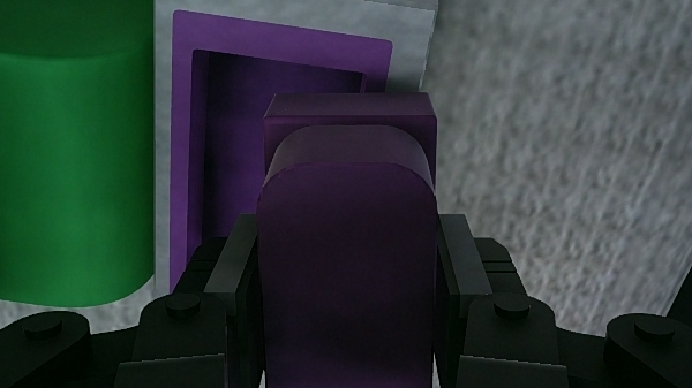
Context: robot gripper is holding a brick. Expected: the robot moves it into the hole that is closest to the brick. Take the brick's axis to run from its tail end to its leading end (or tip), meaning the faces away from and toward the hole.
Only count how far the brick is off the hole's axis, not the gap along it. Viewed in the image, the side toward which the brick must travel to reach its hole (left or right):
Left
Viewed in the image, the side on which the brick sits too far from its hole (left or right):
Right
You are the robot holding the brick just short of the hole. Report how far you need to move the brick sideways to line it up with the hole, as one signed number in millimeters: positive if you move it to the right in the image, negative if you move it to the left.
-19.3 mm
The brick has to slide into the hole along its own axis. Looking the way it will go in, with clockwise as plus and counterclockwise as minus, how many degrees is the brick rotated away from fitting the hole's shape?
-9°
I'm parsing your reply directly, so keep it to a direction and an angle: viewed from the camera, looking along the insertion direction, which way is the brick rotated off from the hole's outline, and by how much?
counterclockwise 9°
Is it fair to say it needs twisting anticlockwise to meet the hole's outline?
No
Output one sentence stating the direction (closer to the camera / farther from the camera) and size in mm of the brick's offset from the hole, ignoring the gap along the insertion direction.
The brick is 1.1 mm farther from the camera.
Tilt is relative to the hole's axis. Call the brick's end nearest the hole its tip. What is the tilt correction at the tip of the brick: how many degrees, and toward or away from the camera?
14° toward the camera
